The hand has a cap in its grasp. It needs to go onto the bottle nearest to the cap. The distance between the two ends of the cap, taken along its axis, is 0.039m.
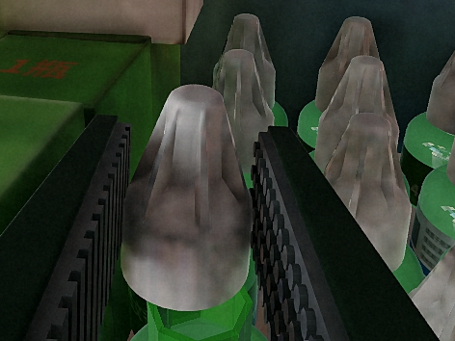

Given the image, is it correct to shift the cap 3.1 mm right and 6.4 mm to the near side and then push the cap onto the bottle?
Not yet. Swing the cap's back end 4° left, pivoting on its leading end. Then make that move, and push it straight on.
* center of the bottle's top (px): [199, 300]
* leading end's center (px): [184, 260]
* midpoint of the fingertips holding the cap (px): [189, 178]
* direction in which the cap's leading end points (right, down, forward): [-0.06, 0.93, 0.37]
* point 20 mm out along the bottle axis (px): [199, 221]
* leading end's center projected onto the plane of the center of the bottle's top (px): [185, 276]
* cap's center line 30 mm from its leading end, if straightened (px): [183, 137]
